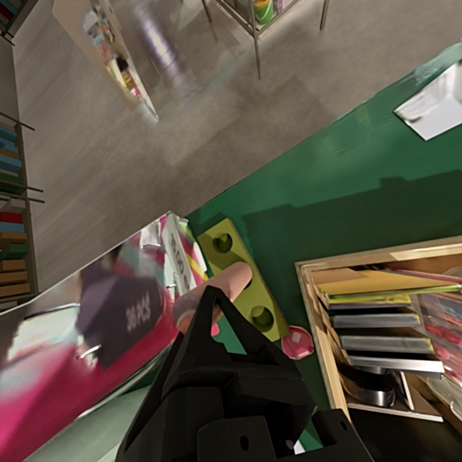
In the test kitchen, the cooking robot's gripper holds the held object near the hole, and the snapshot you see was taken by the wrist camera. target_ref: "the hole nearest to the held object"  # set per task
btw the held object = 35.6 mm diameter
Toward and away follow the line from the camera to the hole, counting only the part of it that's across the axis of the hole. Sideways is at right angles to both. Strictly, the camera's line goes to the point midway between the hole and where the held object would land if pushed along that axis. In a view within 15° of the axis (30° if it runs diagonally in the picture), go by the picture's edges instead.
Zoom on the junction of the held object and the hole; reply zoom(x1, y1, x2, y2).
zoom(200, 230, 300, 330)
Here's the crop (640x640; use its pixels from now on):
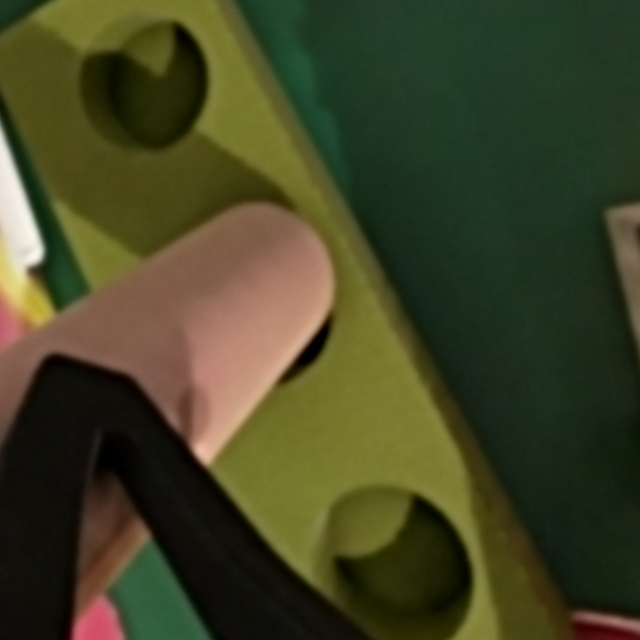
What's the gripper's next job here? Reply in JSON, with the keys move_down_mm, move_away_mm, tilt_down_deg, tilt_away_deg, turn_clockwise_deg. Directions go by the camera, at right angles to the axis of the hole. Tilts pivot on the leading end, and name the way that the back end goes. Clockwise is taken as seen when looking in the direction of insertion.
{"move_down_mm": 6.2, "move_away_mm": 8.2, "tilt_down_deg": -5, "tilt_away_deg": -8, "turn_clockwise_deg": 0}
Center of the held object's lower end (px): [264, 274]
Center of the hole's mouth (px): [257, 307]
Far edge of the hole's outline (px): [196, 343]
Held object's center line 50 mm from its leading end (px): [183, 343]
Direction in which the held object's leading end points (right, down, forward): [0.38, -0.02, 0.92]
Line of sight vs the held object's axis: 25°
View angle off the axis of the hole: 18°
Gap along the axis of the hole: 7.8 mm
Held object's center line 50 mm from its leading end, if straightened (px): [200, 308]
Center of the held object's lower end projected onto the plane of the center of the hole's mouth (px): [272, 270]
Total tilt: 9°
